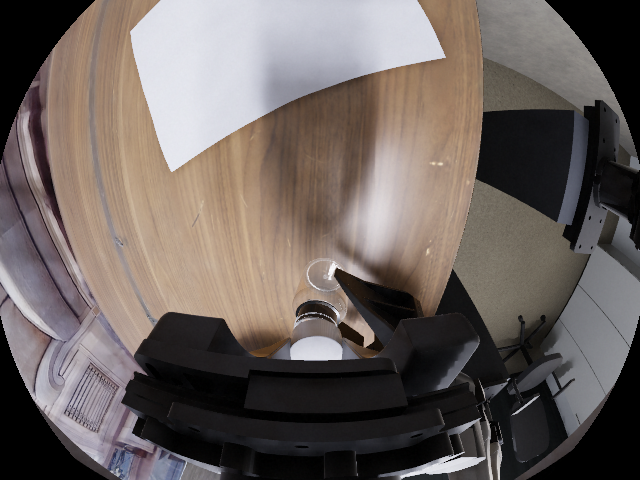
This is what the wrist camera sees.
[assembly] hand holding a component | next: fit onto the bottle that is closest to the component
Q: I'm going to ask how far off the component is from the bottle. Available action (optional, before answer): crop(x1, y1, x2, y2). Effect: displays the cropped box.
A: crop(270, 280, 370, 380)
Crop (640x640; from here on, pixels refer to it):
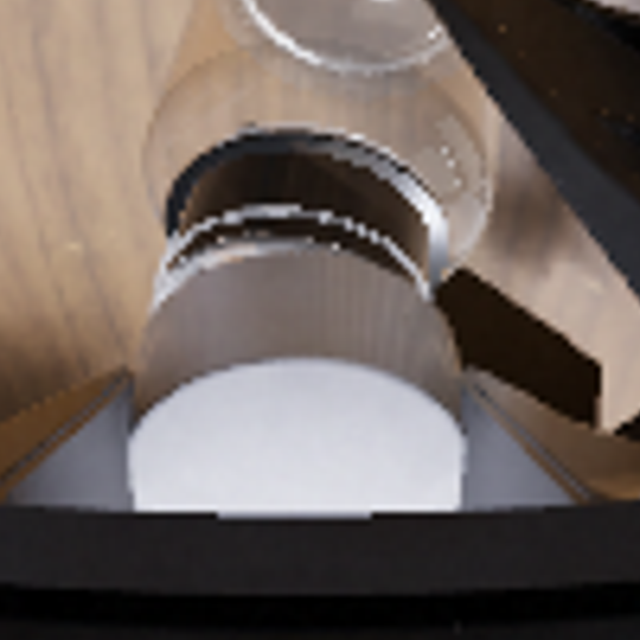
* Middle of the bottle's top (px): (285, 340)
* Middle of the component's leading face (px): (303, 371)
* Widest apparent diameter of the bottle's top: 278 px
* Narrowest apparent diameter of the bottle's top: 173 px
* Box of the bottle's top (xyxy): [150, 245, 425, 423]
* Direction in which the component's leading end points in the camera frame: [-0.02, -0.32, 0.95]
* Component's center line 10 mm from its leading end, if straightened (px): (291, 438)
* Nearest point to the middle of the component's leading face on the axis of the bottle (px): (280, 368)
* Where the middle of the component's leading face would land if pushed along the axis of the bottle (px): (308, 343)
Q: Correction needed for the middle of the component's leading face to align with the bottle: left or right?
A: Left
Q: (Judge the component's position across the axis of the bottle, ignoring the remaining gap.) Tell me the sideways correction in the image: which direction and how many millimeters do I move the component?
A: Left, 2.7 mm
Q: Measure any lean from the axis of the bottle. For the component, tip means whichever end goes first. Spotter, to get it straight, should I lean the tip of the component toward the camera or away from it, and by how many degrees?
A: Toward the camera, 9°
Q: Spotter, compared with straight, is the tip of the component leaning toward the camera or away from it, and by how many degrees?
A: Away from the camera, 9°
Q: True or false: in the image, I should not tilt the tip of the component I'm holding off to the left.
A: True
